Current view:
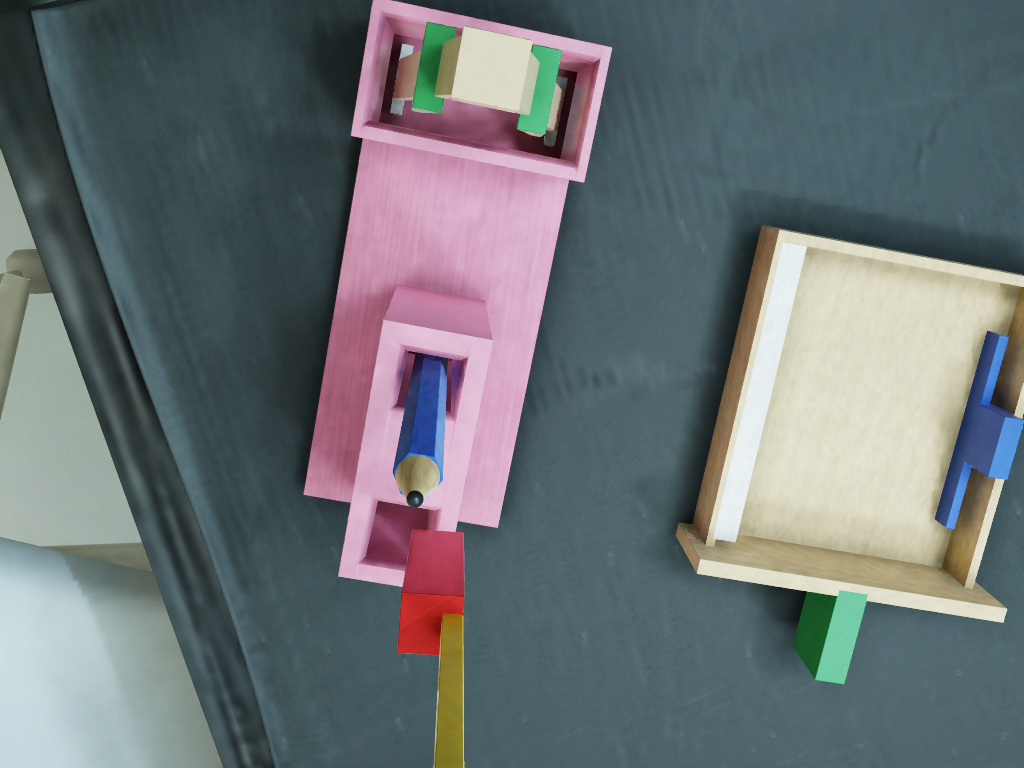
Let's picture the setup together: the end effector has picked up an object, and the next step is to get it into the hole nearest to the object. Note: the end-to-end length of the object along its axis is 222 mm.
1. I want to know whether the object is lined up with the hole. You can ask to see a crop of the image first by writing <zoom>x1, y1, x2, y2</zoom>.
<zoom>330, 420, 590, 680</zoom>
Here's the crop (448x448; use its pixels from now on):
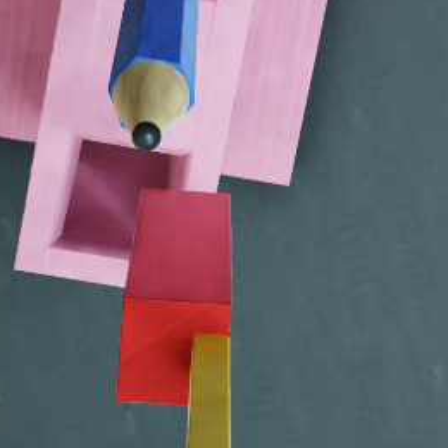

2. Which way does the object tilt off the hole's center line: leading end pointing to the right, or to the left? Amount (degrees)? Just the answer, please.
1° right

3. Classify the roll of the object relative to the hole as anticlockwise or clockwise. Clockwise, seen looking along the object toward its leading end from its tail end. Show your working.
Across its leading end, its midline runs from (138, 230) to (227, 236)
Matched to the hole, that would run from (139, 225) to (226, 241)
So it's rolled about 6° anticlockwise
Answer: Anticlockwise

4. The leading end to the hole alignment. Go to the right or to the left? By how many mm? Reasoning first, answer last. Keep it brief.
Leading end at (183, 233), hole at (120, 199)
Gap along the axis ≈ 26.9 mm
Pushed straight in, it lands at (185, 179)
Its miss has a component of 62.9 px to the right
Scale that way ≈ 5.48 px/mm
Offset = 62.9 / 5.48 = 11.5 mm
Answer: 11.5 mm left

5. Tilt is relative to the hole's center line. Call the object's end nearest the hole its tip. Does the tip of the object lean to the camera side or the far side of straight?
It leans to the far side, by 5°.

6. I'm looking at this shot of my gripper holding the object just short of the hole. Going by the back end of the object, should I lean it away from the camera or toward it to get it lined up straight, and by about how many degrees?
Away from the camera, 5°

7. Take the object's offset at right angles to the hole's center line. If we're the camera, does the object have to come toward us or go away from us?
away from us

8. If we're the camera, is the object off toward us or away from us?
toward us
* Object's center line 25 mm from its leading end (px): (179, 277)
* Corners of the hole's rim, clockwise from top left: (71, 132), (190, 153), (169, 264), (51, 244)
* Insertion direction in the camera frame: [-0.05, -0.21, 0.98]
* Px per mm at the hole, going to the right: 5.5
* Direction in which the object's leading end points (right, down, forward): [-0.05, -0.12, 0.99]
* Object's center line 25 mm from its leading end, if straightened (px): (180, 292)
